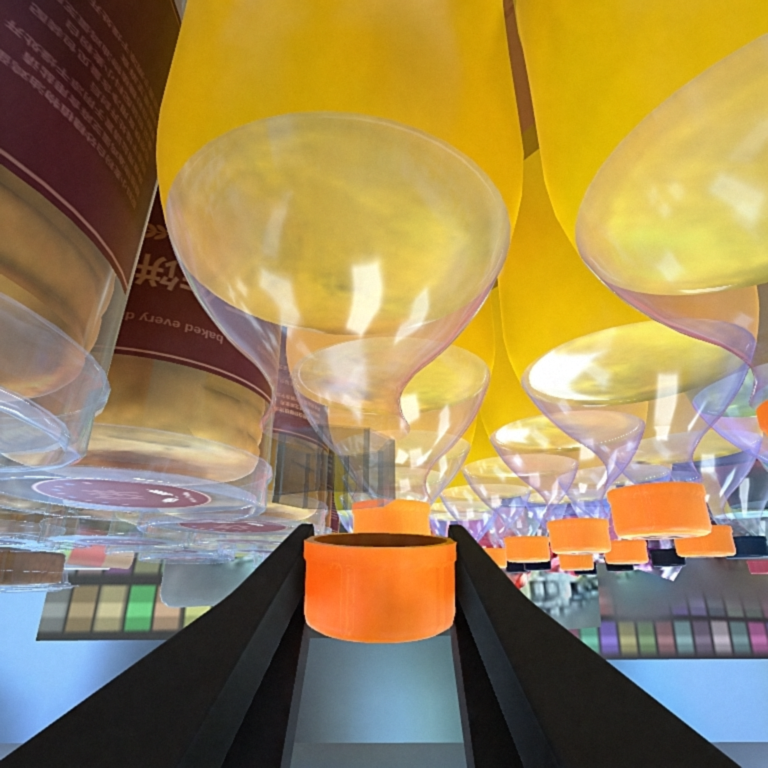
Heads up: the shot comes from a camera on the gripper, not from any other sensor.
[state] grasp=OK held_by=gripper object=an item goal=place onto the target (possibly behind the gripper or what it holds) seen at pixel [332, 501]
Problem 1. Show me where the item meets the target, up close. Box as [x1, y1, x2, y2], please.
[230, 360, 610, 740]
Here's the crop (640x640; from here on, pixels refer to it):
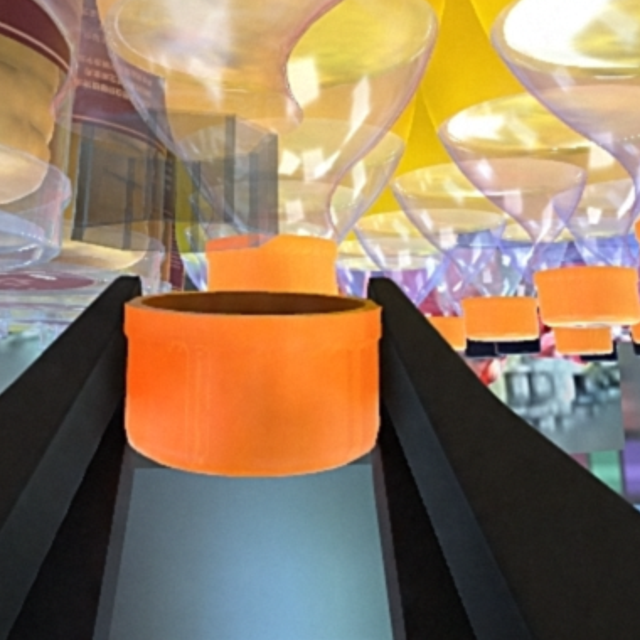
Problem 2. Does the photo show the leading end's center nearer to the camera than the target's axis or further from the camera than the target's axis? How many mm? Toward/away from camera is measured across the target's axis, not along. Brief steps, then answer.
Leading end at (253, 301), target at (172, 237)
Gap along the axis ≈ 7.3 mm
Pushed straight on, it lands at (253, 241)
Its miss has a component of 3.3 px further from the camera
Scale that way ≈ 1.28 px/mm
Offset = 3.3 / 1.28 = 2.6 mm
So: Further, 2.6 mm
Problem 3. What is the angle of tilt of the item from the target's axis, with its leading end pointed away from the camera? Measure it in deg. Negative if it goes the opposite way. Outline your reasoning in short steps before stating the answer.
If it were straight, the item would be seen about 85° from end-on
It's seen about 96° from end-on
Its tail end leans 96 - 85 = 11° further from the camera, so its leading end points nearer to the camera
So: -11
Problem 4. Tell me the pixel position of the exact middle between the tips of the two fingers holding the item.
(254, 311)
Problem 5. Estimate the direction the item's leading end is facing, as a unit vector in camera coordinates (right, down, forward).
[0.01, -0.98, 0.21]
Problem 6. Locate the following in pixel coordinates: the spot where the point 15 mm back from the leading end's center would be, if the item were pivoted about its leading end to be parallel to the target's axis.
(253, 436)
